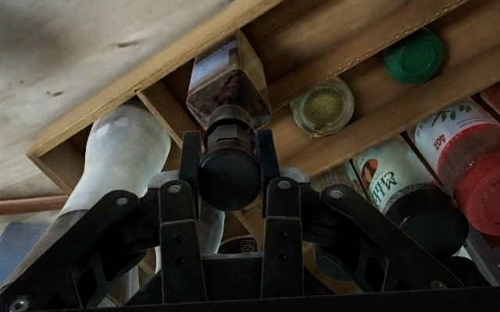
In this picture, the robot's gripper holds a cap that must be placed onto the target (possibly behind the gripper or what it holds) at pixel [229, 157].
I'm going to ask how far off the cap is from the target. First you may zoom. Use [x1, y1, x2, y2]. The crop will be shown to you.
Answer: [170, 110, 280, 220]
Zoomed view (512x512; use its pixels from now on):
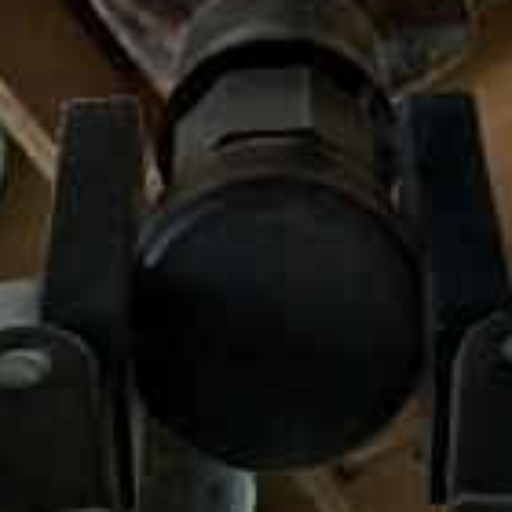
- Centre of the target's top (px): (277, 219)
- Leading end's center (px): (274, 273)
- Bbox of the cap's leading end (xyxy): [134, 137, 415, 406]
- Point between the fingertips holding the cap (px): (269, 174)
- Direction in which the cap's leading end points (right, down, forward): [-0.06, -0.25, 0.97]
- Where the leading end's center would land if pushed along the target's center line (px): (274, 197)

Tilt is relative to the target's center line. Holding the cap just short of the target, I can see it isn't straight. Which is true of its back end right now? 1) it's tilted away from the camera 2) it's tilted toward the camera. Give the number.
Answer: 2

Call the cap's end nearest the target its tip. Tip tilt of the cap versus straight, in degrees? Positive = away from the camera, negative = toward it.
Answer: +16°

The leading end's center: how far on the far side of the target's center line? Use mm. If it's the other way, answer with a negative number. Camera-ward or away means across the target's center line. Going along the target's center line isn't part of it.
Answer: -2.6

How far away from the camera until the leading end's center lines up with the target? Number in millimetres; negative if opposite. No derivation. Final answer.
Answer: 2.6
